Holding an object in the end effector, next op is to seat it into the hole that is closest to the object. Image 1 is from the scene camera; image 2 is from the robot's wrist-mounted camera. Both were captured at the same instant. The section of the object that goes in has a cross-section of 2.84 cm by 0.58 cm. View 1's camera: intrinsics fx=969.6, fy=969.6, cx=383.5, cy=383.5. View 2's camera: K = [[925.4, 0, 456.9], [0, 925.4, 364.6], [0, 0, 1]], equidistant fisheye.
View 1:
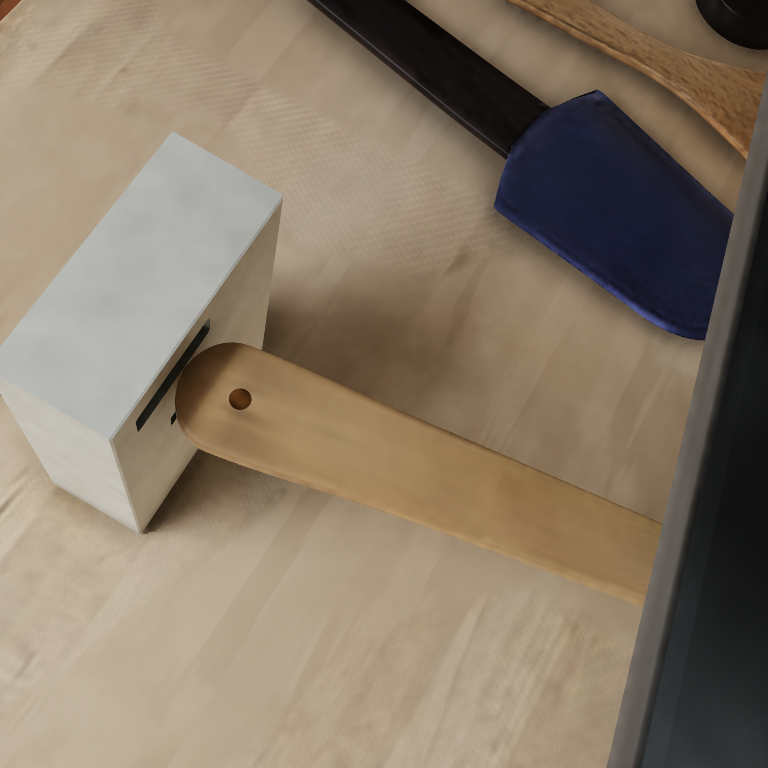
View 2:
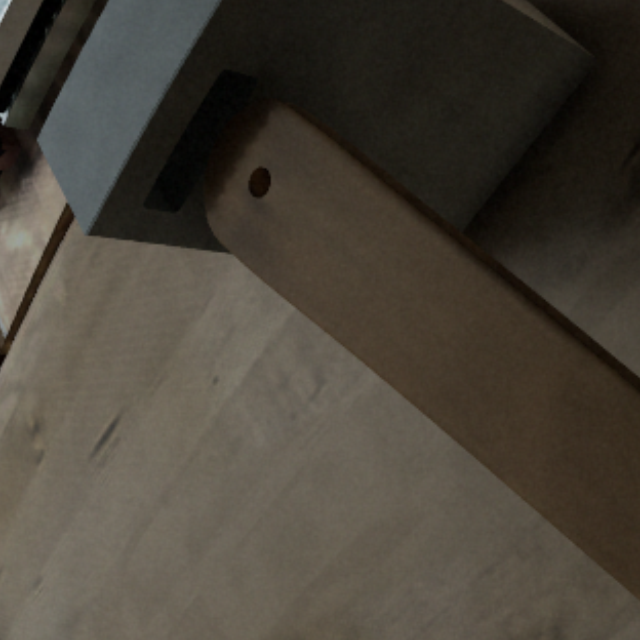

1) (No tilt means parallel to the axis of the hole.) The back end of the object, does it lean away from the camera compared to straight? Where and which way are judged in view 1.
Yes

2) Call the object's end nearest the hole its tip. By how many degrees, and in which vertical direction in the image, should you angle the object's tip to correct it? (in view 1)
8.7° up

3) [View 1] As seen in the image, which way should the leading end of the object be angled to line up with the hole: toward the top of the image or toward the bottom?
top

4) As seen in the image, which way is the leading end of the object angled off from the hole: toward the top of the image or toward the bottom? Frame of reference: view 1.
bottom

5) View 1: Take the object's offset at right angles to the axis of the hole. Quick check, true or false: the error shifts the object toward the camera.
False

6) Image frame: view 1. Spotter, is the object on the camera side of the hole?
No

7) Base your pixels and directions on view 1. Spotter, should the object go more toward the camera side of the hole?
Yes
